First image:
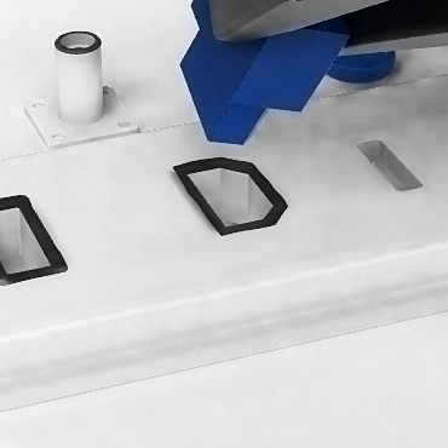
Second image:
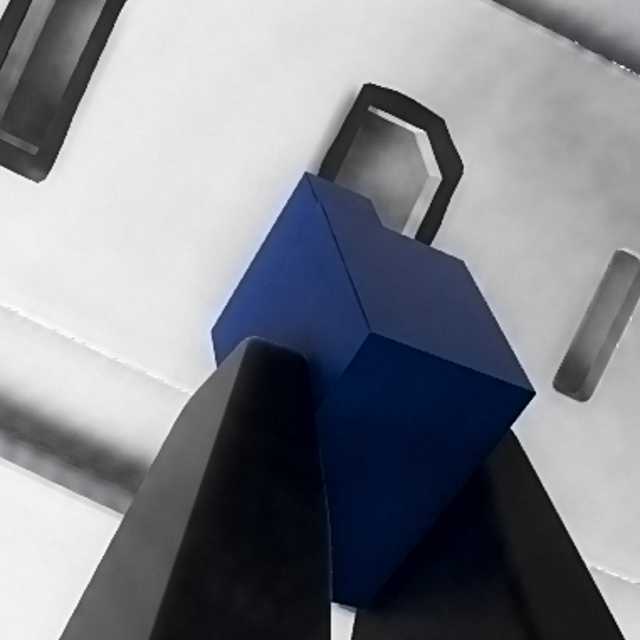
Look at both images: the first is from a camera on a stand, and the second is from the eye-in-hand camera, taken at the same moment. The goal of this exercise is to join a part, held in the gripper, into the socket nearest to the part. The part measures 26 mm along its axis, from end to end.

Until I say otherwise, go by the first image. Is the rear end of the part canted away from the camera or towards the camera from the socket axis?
towards

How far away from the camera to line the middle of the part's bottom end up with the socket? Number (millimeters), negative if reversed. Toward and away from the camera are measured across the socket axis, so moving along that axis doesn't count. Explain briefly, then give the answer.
Leading end at (216, 104), socket at (233, 192)
Gap along the axis ≈ 21.0 mm
Pushed straight in, it lands at (216, 220)
Its miss has a component of 28.5 px towards the camera
Scale that way ≈ 3.32 px/mm
Offset = 28.5 / 3.32 = 8.6 mm
=> 8.6

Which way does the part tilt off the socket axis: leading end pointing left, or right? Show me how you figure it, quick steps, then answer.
Leading end at (216, 104)
10 mm back along its center line: (244, 58)
If it were straight, that would be at (217, 46)
The difference has a component of 27.7 px right
At about 6.74 px/mm, that's 27.7 / 6.74 = 4.1 mm
Its rear end leans asin(4.1 / 10) = 24° that way, so its leading end points left
=> left
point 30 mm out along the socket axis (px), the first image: (234, 26)
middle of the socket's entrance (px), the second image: (375, 208)
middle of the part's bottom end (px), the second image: (299, 271)
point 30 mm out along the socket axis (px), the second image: (411, 233)
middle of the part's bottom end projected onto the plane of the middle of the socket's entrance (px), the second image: (295, 246)

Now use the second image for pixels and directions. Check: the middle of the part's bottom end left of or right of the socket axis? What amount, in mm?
8.1 mm left
